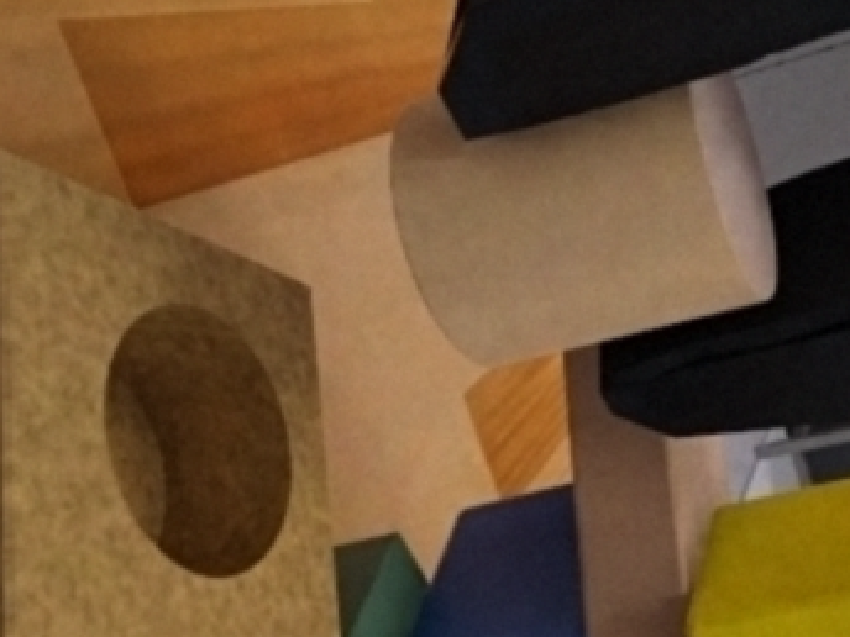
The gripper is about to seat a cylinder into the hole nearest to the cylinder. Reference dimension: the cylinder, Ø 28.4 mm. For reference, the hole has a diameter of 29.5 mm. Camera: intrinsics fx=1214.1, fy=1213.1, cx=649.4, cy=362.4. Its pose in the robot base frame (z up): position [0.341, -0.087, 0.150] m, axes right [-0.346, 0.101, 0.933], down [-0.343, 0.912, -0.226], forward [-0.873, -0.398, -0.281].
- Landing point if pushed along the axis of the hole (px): x=209, y=306

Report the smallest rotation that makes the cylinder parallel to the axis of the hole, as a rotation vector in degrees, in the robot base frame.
[0, 0, 0]
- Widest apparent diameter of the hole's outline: 279 px
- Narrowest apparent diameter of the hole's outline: 178 px
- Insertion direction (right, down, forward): [-0.93, 0.23, 0.28]

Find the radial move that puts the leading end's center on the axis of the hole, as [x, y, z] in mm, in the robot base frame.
[-0.6, 15.5, 0.0]
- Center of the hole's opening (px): x=207, y=439
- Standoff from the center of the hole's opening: 31.2 mm
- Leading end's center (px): x=460, y=234
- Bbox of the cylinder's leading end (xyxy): [388, 99, 520, 368]

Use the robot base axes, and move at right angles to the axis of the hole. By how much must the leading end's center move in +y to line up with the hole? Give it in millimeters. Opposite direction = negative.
15.5

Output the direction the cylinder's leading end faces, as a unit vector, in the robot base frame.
[0.01, 0.00, -1.00]

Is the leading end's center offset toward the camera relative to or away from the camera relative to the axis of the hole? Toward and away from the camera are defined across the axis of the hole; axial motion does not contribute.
Away

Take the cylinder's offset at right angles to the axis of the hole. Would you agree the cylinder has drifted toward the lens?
No
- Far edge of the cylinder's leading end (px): x=509, y=228
